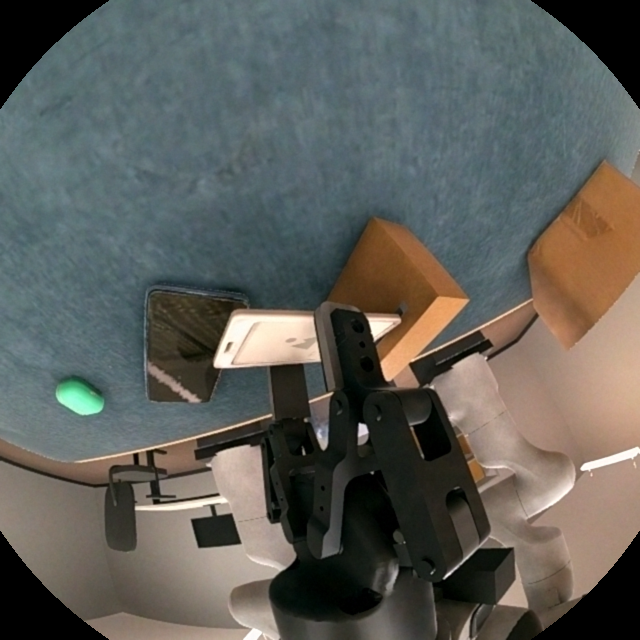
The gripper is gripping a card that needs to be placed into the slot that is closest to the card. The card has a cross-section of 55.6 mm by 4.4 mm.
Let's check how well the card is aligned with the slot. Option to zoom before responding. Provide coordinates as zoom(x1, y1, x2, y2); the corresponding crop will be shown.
zoom(180, 210, 500, 530)
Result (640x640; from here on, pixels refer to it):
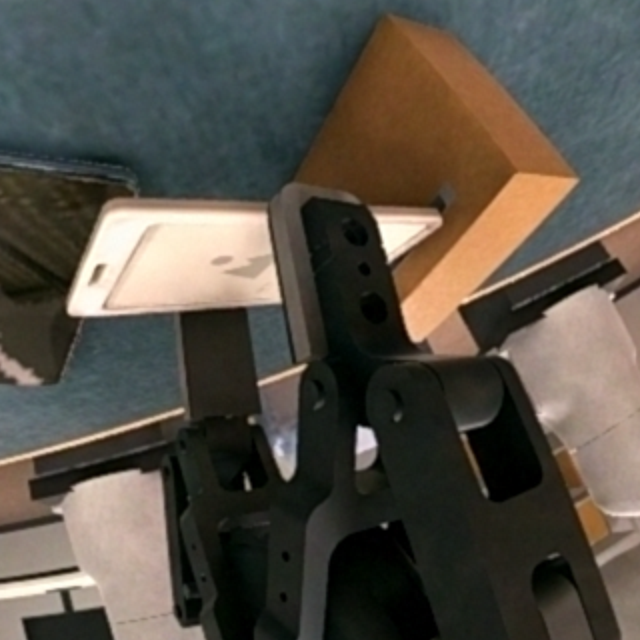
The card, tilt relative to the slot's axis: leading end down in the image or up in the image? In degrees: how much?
0°
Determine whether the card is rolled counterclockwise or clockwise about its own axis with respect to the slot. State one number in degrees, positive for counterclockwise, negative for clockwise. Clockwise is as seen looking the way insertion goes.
-12
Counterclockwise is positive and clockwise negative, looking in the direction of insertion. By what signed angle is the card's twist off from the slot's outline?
-12°
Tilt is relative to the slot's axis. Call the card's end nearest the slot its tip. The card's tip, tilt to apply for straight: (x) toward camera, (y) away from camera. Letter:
x
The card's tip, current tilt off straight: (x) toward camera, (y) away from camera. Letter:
y
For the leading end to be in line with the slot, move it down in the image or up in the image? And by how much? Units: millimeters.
Down, 0.7 mm
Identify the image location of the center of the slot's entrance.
(394, 259)
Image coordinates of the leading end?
(385, 257)
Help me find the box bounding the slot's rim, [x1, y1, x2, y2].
[351, 193, 447, 313]
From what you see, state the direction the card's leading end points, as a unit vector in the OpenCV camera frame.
[0.84, 0.01, 0.54]
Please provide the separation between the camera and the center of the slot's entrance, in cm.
17.0 cm
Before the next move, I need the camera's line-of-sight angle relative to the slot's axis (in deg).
49°
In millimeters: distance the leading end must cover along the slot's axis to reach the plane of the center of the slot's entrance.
3.1 mm
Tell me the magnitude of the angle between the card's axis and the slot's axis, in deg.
4°
